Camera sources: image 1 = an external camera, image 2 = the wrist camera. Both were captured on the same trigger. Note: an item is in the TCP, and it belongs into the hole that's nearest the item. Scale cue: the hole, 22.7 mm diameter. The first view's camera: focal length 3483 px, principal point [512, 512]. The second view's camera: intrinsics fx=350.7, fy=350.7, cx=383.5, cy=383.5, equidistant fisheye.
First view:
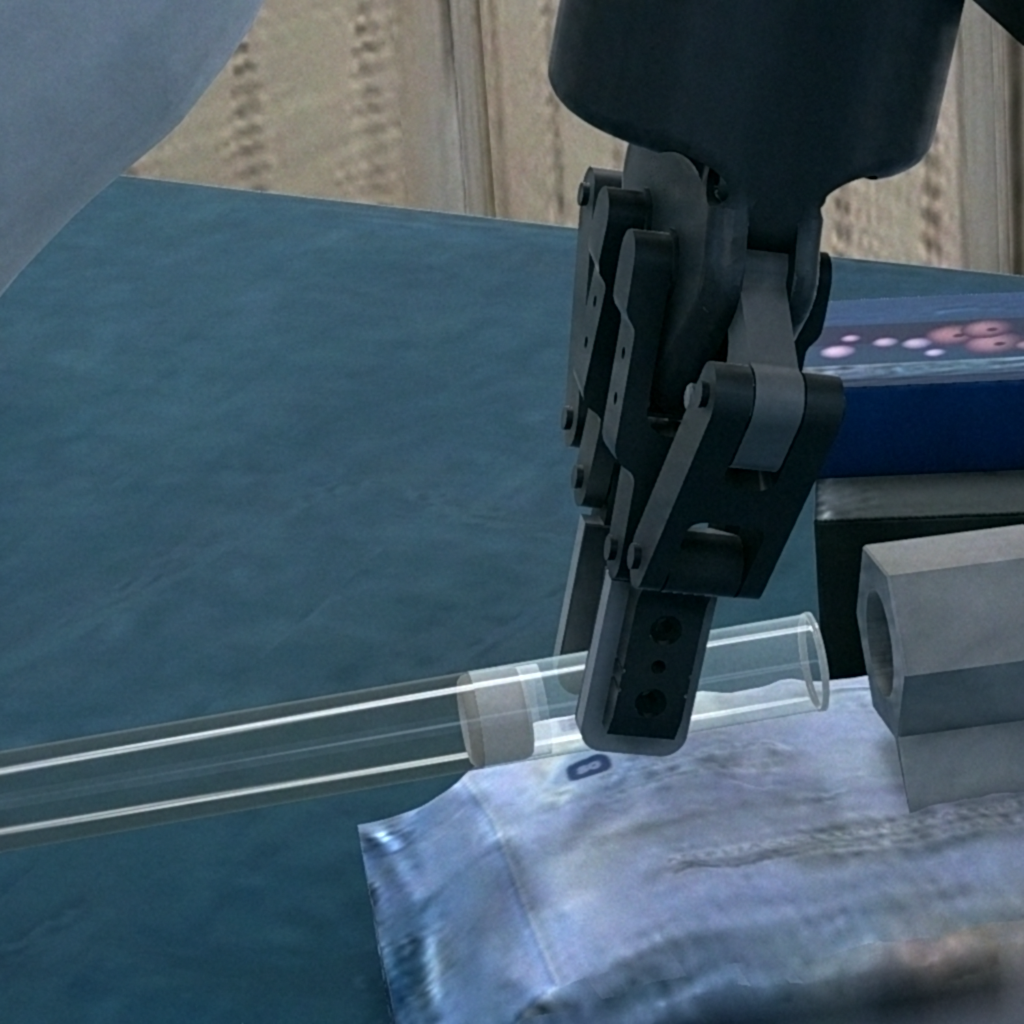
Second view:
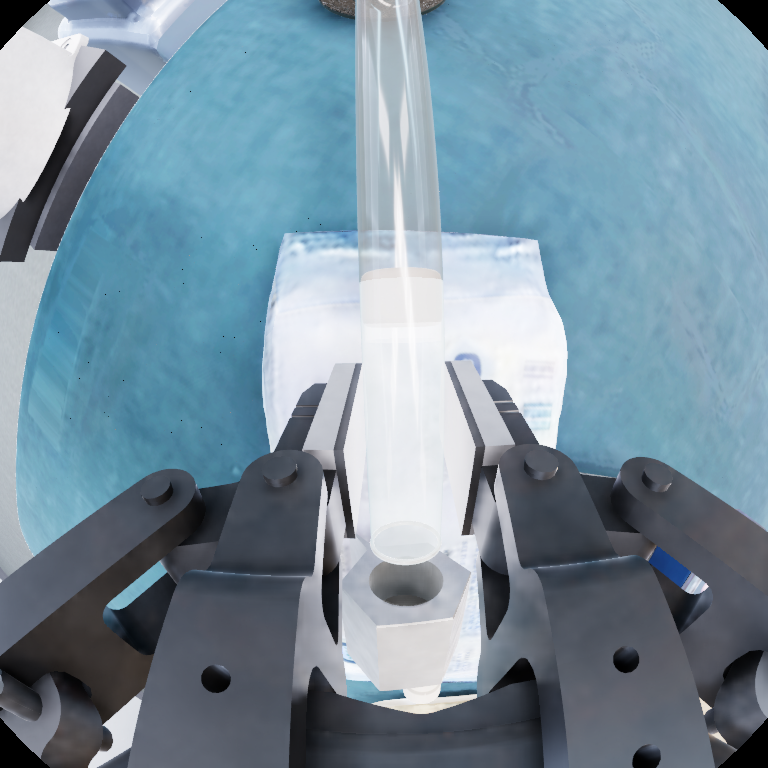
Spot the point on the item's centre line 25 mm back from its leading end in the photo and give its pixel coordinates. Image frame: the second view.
[405, 466]
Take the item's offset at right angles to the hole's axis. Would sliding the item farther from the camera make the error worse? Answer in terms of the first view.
Yes
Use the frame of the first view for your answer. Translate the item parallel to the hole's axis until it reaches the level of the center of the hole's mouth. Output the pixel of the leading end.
[880, 652]
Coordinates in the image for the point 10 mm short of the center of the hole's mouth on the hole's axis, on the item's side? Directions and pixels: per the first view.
[832, 649]
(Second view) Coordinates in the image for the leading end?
[405, 543]
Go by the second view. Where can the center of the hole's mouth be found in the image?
[406, 579]
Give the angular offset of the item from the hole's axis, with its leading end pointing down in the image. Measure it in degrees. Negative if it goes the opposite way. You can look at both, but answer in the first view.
-2
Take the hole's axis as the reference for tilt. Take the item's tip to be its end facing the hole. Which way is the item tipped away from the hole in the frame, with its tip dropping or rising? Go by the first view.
rising
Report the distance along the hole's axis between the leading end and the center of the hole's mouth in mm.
13.3 mm
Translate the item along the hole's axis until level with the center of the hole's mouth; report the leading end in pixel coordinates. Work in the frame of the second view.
[405, 575]
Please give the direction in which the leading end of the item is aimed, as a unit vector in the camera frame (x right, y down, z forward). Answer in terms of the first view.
[0.98, -0.16, 0.11]
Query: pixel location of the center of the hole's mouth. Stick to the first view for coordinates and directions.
[879, 643]
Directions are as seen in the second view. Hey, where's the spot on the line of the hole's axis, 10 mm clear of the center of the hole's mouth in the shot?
[406, 555]
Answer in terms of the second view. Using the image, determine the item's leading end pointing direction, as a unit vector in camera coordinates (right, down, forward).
[0.03, 0.98, 0.19]
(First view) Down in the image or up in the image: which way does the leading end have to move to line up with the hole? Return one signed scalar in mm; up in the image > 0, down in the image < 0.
2.0
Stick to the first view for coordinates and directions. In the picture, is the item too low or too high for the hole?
It's too low in the picture.
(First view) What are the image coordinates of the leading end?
[817, 661]
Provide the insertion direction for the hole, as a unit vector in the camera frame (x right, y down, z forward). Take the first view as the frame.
[0.99, -0.13, 0.11]
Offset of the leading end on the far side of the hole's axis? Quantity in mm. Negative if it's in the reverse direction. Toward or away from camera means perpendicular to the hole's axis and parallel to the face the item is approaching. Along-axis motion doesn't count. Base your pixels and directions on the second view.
2.0
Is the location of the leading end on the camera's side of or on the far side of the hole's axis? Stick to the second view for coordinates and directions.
Far side
